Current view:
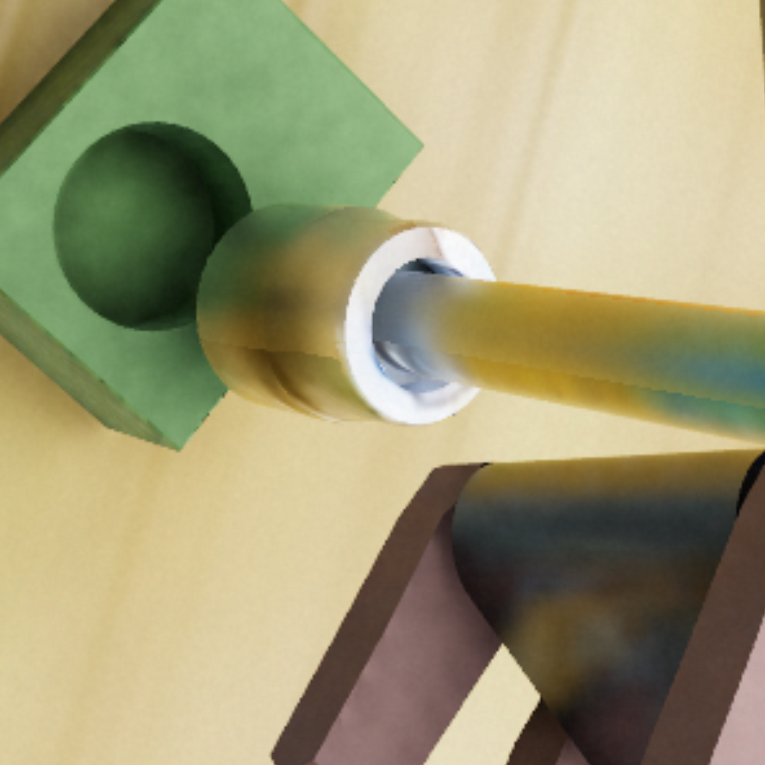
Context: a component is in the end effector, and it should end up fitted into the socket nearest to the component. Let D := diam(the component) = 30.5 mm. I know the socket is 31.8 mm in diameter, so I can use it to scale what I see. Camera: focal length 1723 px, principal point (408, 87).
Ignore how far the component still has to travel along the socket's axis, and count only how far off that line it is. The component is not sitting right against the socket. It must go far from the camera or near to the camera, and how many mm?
Near to the camera, by 16.5 mm.
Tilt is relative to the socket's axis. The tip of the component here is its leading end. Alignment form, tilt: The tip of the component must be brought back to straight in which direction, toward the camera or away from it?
The tip must be brought back 10° away from the camera.
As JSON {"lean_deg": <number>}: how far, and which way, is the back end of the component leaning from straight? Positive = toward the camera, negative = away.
{"lean_deg": -10}
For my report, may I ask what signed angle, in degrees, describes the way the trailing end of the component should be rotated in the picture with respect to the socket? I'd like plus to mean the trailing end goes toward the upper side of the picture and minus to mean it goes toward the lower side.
+2°
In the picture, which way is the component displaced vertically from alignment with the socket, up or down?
Down
